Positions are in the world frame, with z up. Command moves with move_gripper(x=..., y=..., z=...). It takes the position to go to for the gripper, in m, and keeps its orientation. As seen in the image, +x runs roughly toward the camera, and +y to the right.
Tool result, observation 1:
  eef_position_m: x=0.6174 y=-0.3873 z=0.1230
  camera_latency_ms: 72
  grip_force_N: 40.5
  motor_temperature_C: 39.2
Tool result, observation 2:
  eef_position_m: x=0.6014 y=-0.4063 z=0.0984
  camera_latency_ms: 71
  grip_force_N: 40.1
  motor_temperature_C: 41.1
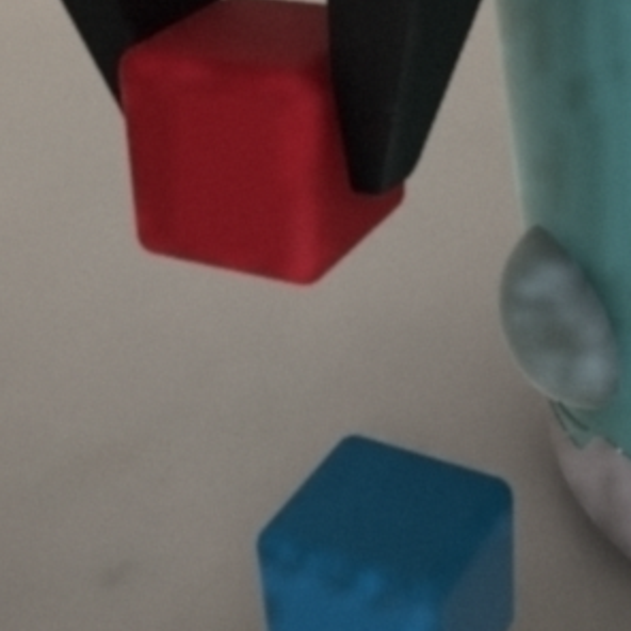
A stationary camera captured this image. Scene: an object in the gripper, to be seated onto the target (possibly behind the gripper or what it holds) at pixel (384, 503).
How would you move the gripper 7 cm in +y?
move_gripper(x=0.6014, y=-0.3363, z=0.0984)

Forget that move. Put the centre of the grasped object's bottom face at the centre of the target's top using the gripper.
move_gripper(x=0.6100, y=-0.3958, z=0.0613)
